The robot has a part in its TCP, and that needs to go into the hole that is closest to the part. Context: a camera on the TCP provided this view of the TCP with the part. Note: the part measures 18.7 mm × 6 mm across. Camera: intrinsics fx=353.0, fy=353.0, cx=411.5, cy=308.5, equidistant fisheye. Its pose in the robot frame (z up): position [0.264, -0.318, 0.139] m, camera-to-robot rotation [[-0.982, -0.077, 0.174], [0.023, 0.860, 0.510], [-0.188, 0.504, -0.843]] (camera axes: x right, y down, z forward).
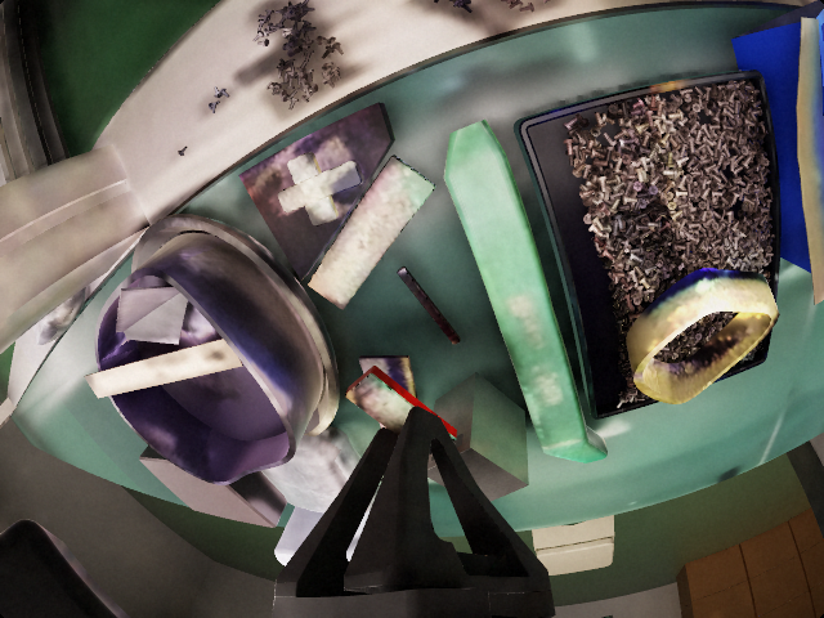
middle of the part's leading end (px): (442, 444)
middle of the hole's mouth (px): (446, 447)
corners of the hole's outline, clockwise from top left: (433, 449), (463, 432), (462, 445), (431, 461)
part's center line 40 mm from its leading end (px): (372, 391)
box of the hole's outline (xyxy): [431, 432, 463, 461]
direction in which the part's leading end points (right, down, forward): [0.73, 0.65, 0.21]
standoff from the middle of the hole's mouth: 4.1 mm
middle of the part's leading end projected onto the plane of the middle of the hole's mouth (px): (448, 448)
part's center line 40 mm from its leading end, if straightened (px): (369, 393)
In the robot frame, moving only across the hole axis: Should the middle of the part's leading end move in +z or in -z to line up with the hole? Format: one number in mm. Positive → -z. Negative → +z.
1.1
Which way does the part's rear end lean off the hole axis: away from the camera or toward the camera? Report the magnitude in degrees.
toward, 0.6 degrees
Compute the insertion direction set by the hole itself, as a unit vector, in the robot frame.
[-0.75, 0.66, 0.00]
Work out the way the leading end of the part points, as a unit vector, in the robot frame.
[-0.73, 0.68, 0.02]
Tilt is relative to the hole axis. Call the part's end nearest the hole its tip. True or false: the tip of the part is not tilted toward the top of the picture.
True
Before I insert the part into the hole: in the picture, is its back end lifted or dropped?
Lifted
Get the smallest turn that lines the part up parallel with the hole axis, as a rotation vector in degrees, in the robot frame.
[-1, -1, 2]
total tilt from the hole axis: 2.2 degrees
